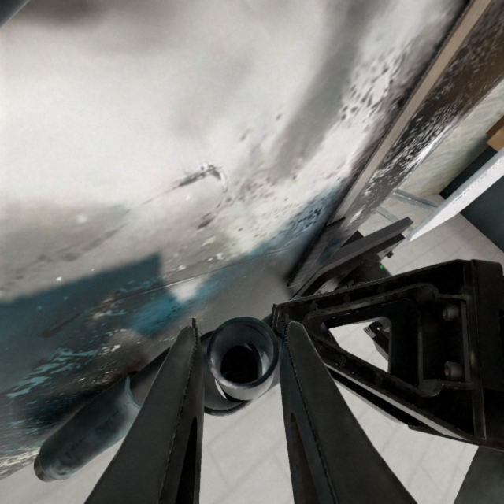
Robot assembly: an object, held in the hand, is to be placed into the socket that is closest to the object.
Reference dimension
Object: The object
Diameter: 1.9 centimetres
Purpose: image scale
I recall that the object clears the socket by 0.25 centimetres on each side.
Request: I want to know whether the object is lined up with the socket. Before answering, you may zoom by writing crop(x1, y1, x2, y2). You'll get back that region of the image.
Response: crop(160, 290, 370, 500)
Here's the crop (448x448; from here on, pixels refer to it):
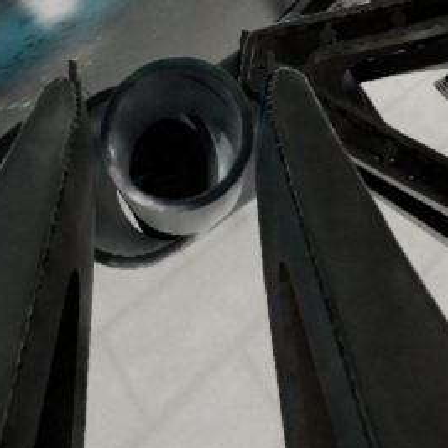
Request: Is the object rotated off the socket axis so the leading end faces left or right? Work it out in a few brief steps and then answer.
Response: Leading end at [182, 167]
20 mm back along its center line: [177, 136]
If it were straight, that would be at [167, 159]
The difference has a component of 9.4 px right
At about 7.81 px/mm, that's 9.4 / 7.81 = 1.2 mm
Its tail end leans asin(1.2 / 20) = 3° that way, so its leading end points left
Answer: left
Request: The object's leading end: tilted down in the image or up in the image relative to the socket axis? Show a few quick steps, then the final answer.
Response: Leading end at [182, 167]
20 mm back along its center line: [177, 136]
If it were straight, that would be at [167, 159]
The difference has a component of 22.7 px up in the image
At about 8.25 px/mm, that's 22.7 / 8.25 = 2.8 mm
Its tail end leans asin(2.8 / 20) = 8° that way, so its leading end points down in the image
Answer: down
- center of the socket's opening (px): [131, 171]
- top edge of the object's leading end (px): [183, 105]
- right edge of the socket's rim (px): [207, 171]
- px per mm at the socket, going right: 6.3
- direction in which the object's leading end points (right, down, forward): [0.01, 0.51, 0.86]
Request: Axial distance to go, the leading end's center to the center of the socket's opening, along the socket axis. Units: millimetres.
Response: Hard to tell when looking along the axis: probably 0 to 7 mm. A look from the side would help.
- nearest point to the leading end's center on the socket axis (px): [127, 170]
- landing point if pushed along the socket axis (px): [184, 168]
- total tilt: 9 deg
